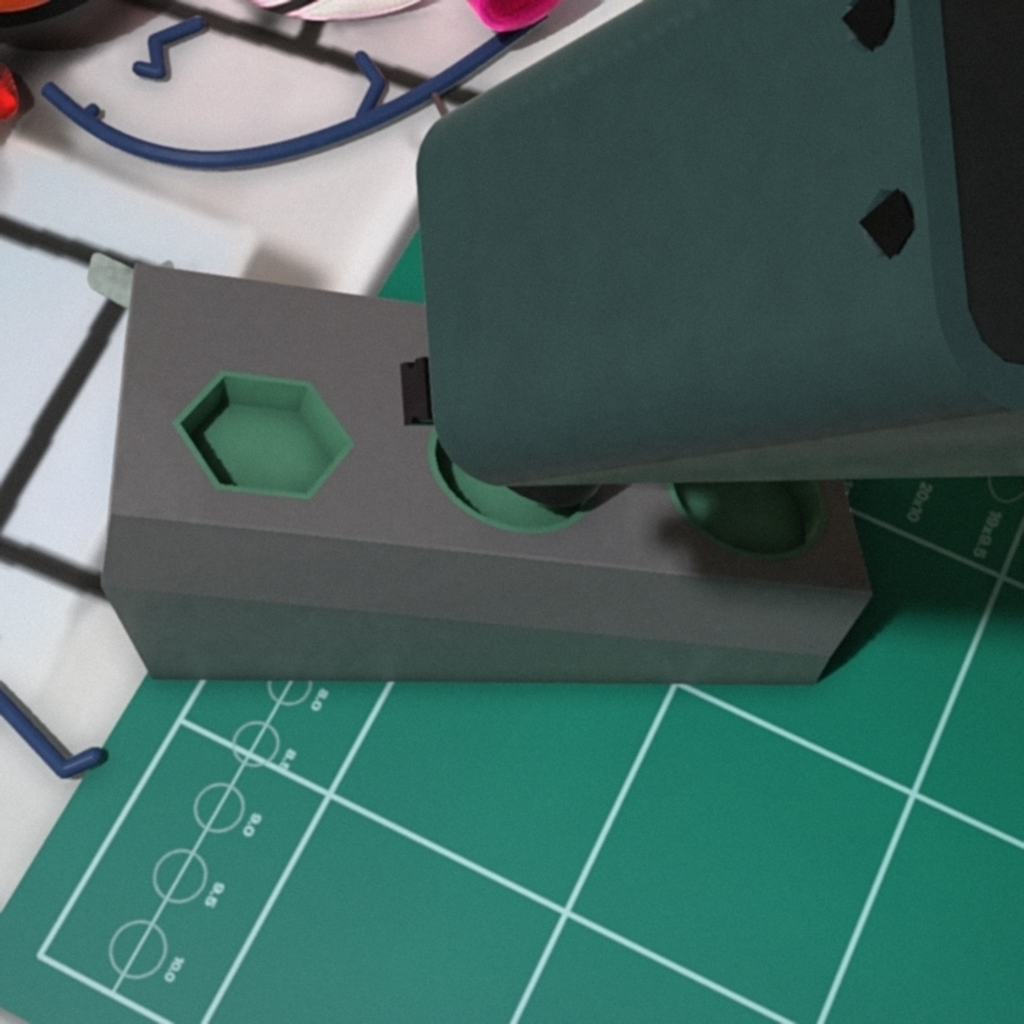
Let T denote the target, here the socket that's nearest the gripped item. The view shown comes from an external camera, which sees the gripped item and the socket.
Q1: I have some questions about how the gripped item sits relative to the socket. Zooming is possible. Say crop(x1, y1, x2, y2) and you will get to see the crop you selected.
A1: crop(330, 340, 630, 640)
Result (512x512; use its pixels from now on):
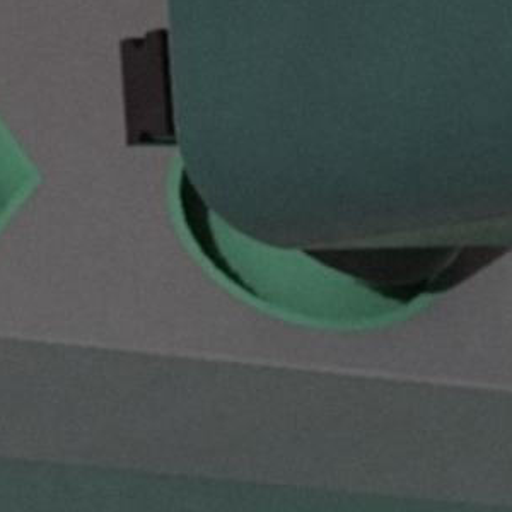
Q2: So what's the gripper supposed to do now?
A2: Swing the gripped item's rear end 6° to the left and 10° nearer to the camera, pivoting on its leading end. Shift the gripped item 3 mm to the left and 2 mm further from the camera. Then guide it straight in.
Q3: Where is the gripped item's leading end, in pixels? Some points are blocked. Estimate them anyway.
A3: (349, 203)
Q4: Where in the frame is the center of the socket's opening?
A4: (314, 211)
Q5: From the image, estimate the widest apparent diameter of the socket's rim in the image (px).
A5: 276
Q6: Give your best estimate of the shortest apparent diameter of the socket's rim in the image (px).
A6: 197
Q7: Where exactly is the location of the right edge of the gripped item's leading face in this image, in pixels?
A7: (454, 256)
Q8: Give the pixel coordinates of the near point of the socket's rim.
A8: (275, 306)
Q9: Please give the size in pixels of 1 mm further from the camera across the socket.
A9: 6.9
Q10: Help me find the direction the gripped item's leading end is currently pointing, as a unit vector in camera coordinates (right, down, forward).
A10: [-0.40, 0.69, 0.60]
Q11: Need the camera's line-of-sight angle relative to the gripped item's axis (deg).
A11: 55
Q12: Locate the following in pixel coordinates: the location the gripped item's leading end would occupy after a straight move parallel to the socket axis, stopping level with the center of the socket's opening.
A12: (337, 232)
